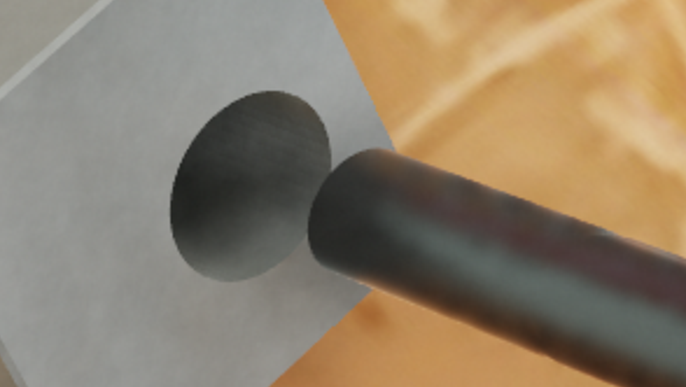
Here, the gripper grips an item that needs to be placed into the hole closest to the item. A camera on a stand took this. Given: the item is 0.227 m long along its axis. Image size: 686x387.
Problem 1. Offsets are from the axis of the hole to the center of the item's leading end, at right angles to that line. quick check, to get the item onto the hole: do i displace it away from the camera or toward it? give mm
toward the camera, 1 mm

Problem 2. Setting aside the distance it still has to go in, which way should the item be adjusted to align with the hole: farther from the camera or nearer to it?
Nearer

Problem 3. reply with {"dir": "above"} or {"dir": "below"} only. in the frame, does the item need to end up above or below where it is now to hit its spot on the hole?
{"dir": "below"}

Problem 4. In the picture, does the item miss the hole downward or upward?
It misses upward in the picture.

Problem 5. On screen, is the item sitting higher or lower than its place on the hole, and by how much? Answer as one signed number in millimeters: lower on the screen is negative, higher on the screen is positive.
+1 mm
